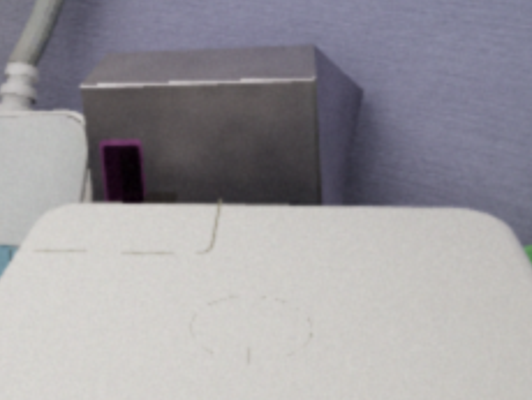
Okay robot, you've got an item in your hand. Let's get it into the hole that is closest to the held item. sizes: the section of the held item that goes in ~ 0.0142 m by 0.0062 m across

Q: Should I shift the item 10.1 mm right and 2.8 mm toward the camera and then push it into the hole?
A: Not yet. That move goes the wrong way. Shift the item 10.1 mm left and 2.8 mm toward the camera. Then push it straight in.
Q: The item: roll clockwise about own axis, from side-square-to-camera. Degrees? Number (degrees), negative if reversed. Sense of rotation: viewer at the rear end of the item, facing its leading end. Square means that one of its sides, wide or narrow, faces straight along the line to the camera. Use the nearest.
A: -19.4
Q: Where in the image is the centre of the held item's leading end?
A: (163, 226)
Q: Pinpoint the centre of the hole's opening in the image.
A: (124, 182)
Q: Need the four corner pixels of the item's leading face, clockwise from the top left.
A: (145, 191), (178, 191), (182, 262), (149, 261)
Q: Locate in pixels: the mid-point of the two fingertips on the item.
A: (240, 379)
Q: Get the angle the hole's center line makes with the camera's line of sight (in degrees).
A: 25.8°
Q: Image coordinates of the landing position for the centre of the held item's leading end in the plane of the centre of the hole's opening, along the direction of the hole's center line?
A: (167, 215)
